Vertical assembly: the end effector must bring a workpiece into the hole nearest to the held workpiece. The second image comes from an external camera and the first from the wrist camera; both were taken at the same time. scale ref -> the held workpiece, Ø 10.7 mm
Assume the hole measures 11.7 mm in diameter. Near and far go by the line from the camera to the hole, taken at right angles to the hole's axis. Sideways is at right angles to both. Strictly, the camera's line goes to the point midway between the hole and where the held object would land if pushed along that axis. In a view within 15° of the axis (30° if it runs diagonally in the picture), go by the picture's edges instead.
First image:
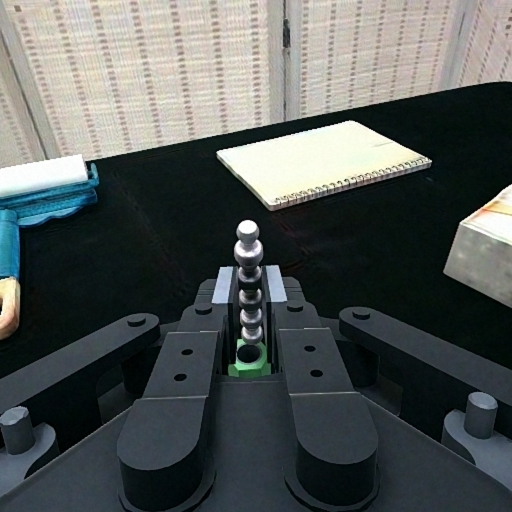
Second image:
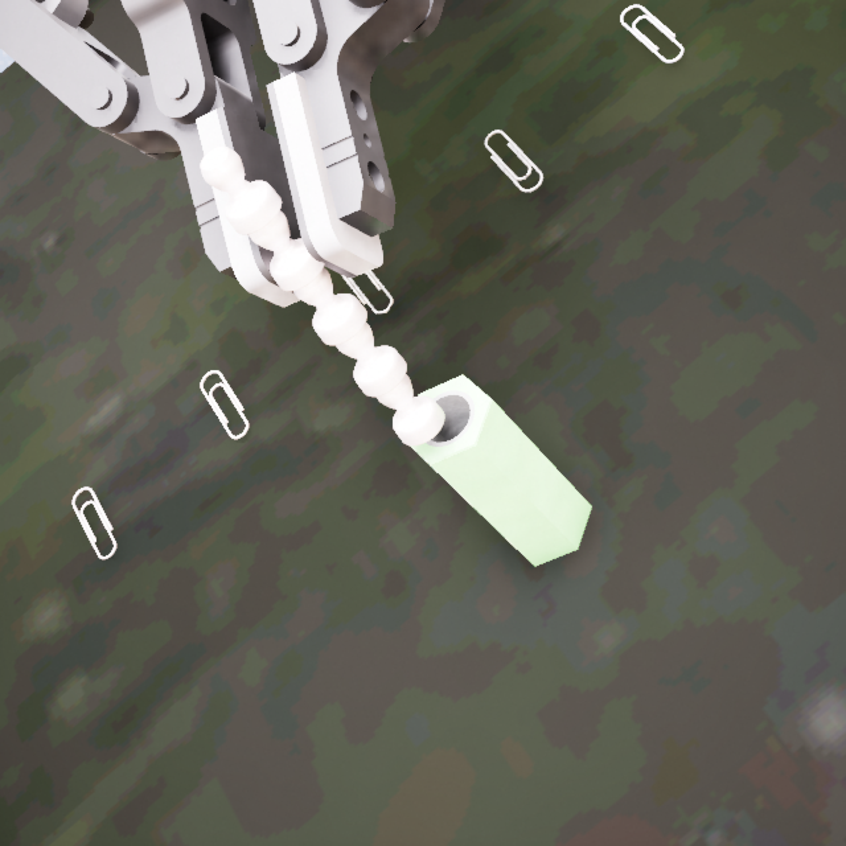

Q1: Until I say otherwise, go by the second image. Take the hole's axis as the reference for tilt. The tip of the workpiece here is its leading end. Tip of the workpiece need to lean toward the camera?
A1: No
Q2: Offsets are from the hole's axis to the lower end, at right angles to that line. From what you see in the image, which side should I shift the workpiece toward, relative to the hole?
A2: The right
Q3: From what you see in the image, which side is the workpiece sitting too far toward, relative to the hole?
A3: The left
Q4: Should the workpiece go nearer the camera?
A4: No
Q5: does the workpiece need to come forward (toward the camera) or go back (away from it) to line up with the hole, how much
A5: back, 4 mm
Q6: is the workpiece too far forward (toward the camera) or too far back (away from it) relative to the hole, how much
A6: too far forward, 4 mm
